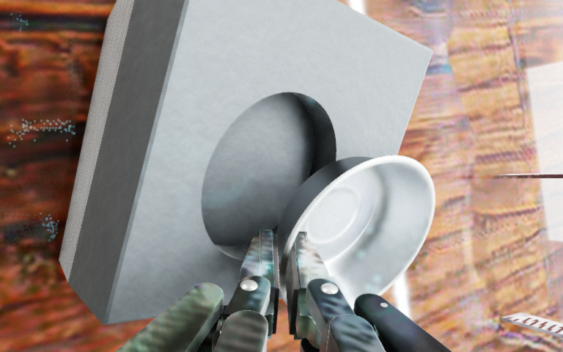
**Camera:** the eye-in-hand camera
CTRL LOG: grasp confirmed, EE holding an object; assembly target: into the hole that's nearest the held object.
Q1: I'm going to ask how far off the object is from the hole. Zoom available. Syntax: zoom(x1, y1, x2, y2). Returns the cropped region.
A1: zoom(170, 10, 510, 350)
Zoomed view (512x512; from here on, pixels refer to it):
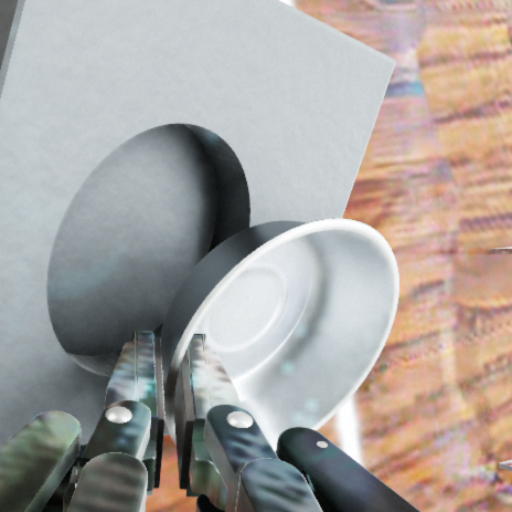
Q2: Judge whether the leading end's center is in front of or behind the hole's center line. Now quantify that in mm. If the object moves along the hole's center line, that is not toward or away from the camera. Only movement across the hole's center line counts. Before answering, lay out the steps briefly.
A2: Leading end at (242, 309), hole at (159, 255)
Gap along the axis ≈ 7.6 mm
Pushed straight in, it lands at (223, 299)
Its miss has a component of 77.3 px away from the viewer
Scale that way ≈ 2.33 px/mm
Offset = 77.3 / 2.33 = 33.2 mm
=> 33.2 mm behind
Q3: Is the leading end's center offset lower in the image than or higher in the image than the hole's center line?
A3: Lower
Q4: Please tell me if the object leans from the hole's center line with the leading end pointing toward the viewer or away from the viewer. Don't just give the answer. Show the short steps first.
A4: Leading end at (242, 309)
20 mm back along its center line: (287, 348)
If it were straight, that would be at (298, 338)
The difference has a component of 3.6 px toward the viewer
At about 1.98 px/mm, that's 3.6 / 1.98 = 1.8 mm
Its rear end leans asin(1.8 / 20) = 5° that way, so its leading end points away from the viewer
=> Away
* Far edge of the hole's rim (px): (229, 292)
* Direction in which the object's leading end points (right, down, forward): [-0.51, -0.46, 0.72]
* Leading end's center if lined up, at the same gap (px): (179, 265)
